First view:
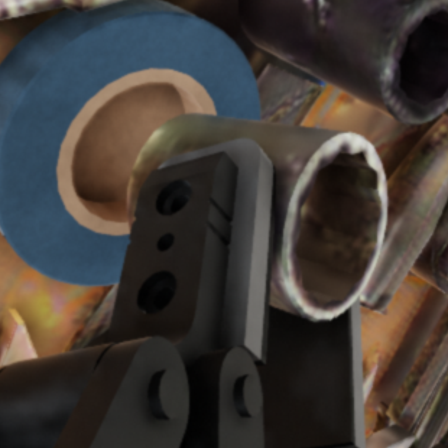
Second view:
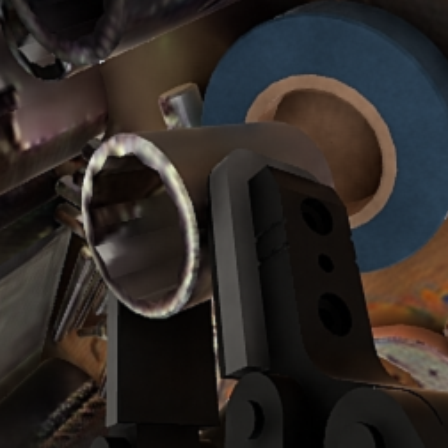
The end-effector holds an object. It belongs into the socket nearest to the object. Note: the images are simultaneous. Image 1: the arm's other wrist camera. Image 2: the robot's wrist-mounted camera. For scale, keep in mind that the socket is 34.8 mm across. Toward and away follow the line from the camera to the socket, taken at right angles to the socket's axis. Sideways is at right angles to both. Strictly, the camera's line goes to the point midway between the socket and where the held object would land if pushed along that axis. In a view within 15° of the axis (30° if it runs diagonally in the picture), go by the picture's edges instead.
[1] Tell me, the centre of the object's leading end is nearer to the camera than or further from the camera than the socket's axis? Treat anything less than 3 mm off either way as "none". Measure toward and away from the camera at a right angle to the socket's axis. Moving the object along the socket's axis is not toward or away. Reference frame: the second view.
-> none
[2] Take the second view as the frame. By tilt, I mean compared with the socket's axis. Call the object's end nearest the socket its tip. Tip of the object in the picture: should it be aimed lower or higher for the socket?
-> higher
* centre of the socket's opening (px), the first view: (143, 153)
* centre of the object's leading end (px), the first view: (185, 187)
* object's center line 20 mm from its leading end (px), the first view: (256, 205)
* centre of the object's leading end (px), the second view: (275, 193)
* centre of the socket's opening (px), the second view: (313, 158)
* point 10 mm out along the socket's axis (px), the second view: (295, 174)
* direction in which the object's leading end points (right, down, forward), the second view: [0.71, -0.23, 0.66]
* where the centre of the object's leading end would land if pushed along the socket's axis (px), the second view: (312, 160)
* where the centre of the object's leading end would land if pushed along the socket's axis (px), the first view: (141, 152)
